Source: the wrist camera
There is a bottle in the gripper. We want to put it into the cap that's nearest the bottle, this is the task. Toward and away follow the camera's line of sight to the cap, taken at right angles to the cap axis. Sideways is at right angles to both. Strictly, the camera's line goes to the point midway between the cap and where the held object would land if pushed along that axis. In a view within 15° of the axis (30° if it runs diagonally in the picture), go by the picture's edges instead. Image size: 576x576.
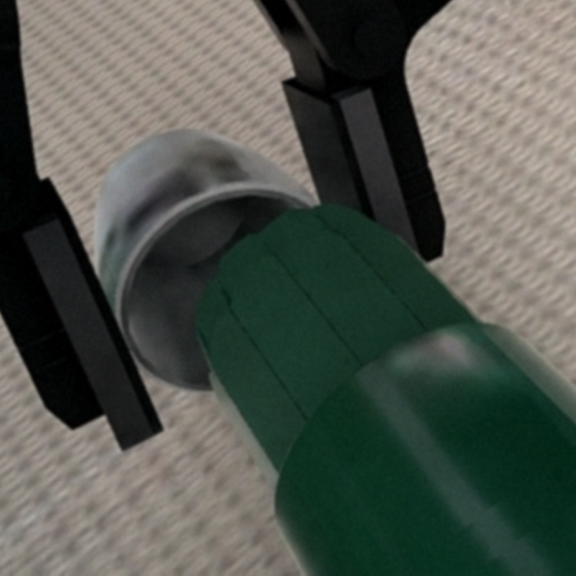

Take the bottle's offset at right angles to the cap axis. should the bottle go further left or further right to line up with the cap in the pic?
further left
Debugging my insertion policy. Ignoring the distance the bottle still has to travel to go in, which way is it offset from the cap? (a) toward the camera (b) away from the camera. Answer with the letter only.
a
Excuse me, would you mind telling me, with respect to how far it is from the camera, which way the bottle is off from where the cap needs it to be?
Too near the camera
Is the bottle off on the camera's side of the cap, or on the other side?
the camera's side
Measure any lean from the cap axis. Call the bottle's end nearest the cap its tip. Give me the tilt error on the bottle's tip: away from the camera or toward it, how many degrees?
Toward the camera, 9°
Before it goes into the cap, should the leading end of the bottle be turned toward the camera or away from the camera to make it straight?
away
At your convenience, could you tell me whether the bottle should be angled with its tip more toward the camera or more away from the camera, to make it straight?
Away
